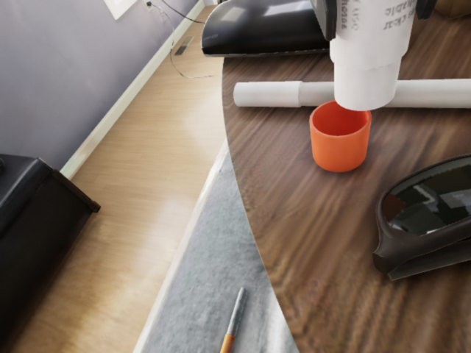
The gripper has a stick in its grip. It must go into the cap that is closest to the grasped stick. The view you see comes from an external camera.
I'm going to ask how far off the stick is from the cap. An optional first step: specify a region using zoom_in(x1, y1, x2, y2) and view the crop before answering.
zoom_in(280, 0, 460, 180)
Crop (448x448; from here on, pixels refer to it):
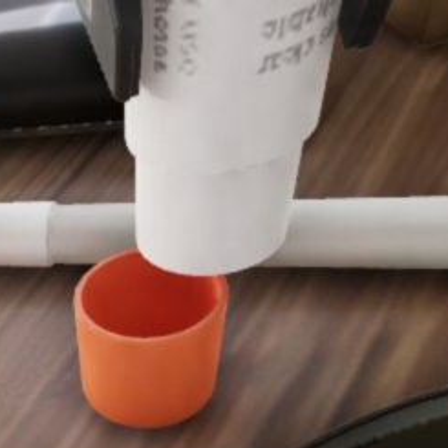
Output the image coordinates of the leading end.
(208, 231)
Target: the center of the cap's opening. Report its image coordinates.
(148, 291)
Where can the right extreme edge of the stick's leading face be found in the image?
(286, 227)
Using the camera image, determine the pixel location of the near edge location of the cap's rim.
(144, 338)
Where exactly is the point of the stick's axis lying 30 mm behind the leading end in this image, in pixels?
(223, 51)
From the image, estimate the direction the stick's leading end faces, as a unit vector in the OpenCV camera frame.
[0.27, 0.63, 0.73]
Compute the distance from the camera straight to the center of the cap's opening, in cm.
13.7 cm
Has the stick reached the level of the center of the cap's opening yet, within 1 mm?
No
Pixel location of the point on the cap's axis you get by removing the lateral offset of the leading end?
(149, 251)
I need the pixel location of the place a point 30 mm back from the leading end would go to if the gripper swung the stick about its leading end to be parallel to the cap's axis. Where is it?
(225, 53)
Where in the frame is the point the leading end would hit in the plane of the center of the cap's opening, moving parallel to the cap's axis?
(204, 273)
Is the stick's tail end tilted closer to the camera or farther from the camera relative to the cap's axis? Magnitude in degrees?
Farther, 1°
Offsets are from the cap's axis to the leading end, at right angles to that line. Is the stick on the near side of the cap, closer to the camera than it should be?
No
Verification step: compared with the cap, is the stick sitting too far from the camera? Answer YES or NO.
YES
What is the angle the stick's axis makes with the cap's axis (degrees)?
1°
